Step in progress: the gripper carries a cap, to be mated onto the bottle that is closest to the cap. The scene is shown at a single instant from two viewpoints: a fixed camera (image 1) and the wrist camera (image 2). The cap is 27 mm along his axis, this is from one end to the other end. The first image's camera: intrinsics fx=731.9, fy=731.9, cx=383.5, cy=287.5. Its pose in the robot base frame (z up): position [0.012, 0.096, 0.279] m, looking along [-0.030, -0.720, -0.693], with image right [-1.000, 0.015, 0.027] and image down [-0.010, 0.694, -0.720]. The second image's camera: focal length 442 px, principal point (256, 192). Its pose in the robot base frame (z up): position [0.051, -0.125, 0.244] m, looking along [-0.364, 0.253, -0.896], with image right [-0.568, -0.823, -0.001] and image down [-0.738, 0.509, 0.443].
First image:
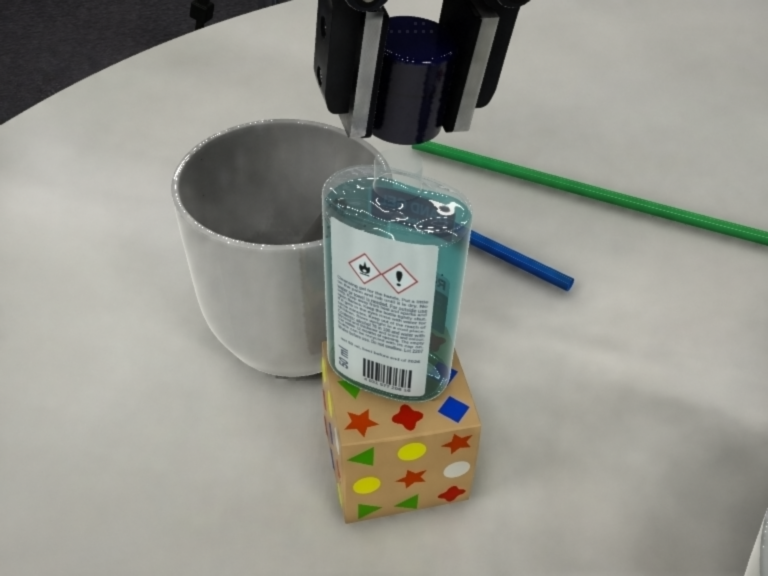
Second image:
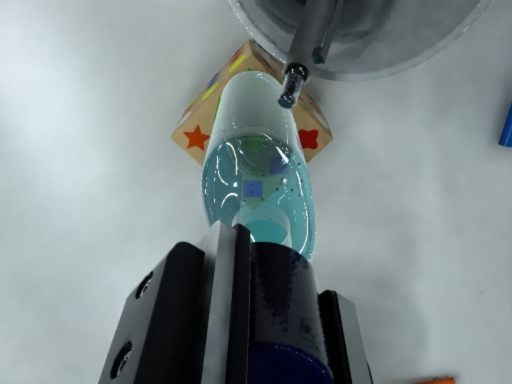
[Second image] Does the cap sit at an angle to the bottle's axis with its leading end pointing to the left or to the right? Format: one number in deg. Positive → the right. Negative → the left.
0
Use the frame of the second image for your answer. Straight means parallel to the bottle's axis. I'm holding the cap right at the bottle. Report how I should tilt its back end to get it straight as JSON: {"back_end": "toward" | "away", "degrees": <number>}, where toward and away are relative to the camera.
{"back_end": "toward", "degrees": 6}
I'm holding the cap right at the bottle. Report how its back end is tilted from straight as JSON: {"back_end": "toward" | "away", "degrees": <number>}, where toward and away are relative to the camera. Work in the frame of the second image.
{"back_end": "away", "degrees": 6}
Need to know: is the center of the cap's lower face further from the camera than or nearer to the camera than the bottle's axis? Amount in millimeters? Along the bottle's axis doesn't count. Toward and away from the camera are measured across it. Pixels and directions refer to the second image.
0.3 mm further
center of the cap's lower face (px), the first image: (401, 120)
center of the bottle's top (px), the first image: (397, 186)
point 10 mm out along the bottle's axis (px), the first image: (398, 160)
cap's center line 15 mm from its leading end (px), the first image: (408, 75)
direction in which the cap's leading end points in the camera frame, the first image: [-0.11, 0.67, 0.73]
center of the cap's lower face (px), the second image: (261, 283)
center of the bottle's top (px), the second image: (260, 226)
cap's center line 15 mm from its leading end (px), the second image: (261, 339)
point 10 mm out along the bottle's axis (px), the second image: (260, 247)
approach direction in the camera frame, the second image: [0.00, -0.44, 0.90]
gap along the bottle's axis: 23.7 mm
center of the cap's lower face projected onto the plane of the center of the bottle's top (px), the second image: (260, 227)
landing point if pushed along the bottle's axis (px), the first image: (397, 187)
